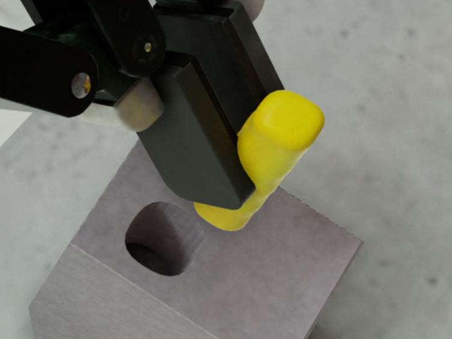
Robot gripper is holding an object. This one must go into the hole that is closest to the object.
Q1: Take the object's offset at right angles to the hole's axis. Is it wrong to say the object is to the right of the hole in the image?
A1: No
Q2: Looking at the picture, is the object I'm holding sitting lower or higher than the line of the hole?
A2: lower
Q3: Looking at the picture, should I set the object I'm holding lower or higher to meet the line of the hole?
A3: higher
